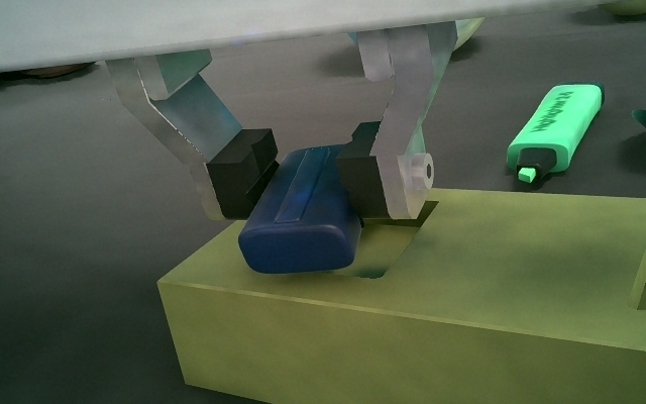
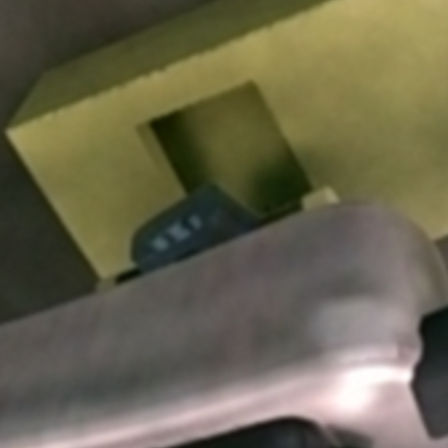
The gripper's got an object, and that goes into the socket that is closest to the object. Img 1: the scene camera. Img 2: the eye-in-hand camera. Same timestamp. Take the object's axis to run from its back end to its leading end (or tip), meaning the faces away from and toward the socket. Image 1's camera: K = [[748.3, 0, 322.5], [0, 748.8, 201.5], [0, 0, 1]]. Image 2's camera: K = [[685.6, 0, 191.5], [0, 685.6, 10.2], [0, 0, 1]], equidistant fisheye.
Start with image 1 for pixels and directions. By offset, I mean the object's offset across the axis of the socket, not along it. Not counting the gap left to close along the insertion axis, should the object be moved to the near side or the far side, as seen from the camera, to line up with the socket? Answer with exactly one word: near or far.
far
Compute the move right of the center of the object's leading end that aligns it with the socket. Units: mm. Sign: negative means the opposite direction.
10.1
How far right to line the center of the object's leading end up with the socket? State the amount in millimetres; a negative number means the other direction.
10.1
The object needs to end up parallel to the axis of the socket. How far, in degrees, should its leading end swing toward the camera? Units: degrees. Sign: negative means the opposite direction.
8.1
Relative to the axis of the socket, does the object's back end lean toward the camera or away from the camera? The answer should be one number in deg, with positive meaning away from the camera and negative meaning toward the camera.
-8.1
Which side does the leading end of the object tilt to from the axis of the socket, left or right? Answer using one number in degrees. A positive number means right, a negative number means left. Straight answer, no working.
4.7
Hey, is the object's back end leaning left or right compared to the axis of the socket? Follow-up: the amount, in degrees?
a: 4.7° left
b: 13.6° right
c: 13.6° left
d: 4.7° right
a
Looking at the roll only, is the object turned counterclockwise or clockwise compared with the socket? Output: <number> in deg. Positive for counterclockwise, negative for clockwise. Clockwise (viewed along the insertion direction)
15.2
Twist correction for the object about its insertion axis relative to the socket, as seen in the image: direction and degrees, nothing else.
clockwise 15.2°
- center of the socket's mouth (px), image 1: [362, 232]
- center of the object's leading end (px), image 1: [320, 226]
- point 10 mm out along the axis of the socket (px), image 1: [356, 196]
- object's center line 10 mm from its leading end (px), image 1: [310, 191]
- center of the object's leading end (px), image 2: [235, 249]
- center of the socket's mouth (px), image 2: [236, 184]
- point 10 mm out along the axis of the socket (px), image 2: [235, 211]
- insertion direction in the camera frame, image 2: [0.08, -0.33, 0.94]
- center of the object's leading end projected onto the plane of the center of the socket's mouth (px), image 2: [236, 230]
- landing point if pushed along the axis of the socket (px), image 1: [324, 251]
